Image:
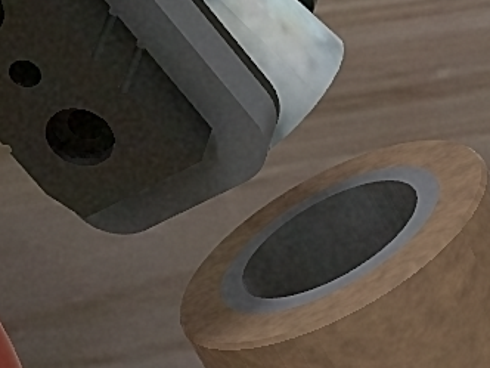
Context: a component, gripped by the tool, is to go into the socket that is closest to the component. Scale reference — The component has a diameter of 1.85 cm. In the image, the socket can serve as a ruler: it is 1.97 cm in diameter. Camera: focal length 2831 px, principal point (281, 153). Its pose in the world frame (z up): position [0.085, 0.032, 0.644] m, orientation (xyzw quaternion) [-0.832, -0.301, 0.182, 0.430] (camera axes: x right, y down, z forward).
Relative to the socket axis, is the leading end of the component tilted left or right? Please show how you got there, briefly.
Leading end at (272, 105)
10 mm back along its center line: (203, 36)
If it were straight, that would be at (224, 21)
The difference has a component of 25.8 px left
At about 10.35 px/mm, that's 25.8 / 10.35 = 2.5 mm
Its rear end leans asin(2.5 / 10) = 14° that way, so its leading end points right
So: Right
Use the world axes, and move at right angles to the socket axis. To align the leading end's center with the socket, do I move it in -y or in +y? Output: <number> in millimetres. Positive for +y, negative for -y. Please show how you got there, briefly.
Move right ≈ -1.6 mm, along [0.49, 0.79, 0.37]
Move away from the camera ≈ 0.3 mm, along [-0.76, 0.59, -0.26]
y: -1.6 × 0.79 + 0.3 × 0.59 = -1.1 mm
So: -1.1
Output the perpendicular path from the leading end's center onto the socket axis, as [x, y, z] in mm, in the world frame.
[-1.1, -1.1, -0.7]
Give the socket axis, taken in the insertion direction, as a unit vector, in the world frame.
[0.43, 0.15, -0.89]
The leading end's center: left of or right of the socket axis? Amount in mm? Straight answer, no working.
Right, 1.6 mm
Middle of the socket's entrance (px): (329, 238)
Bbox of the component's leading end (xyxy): [203, 36, 343, 176]
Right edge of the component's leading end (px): (341, 40)
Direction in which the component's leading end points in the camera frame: [0.67, 0.67, 0.33]
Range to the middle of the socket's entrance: 28.3 cm
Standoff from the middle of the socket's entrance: 15.3 mm
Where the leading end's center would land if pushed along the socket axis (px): (344, 231)
